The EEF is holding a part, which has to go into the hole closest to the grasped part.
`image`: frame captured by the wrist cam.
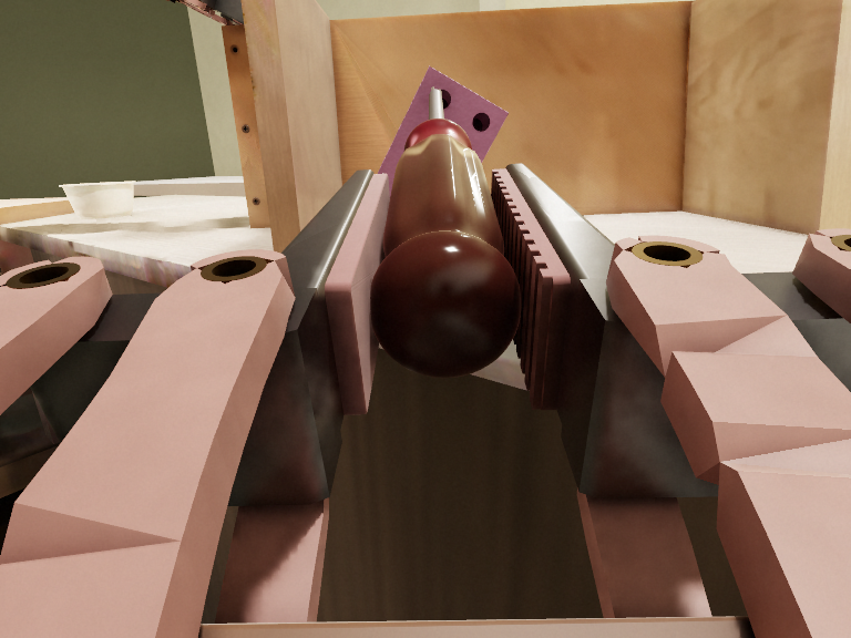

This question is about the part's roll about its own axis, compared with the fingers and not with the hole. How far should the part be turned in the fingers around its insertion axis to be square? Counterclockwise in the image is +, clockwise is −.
19.6°
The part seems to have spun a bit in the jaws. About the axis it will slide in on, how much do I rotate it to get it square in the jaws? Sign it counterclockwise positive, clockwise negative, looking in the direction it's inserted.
19.6°
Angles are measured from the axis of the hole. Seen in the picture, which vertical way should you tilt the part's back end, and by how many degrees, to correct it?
Up, 15.8°
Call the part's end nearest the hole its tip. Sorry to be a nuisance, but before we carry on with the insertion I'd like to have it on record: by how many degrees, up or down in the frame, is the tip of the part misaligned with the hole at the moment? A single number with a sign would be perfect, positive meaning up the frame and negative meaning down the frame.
+15.8°
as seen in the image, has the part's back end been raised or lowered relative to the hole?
it's been lowered.
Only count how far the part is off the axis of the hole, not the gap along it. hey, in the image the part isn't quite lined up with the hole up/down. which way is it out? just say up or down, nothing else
up
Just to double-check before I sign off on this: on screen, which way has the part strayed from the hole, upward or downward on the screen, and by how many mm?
Upward, 1.5 mm
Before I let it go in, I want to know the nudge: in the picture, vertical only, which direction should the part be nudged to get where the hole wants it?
Down
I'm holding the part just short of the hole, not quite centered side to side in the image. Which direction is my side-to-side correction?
Rightward.
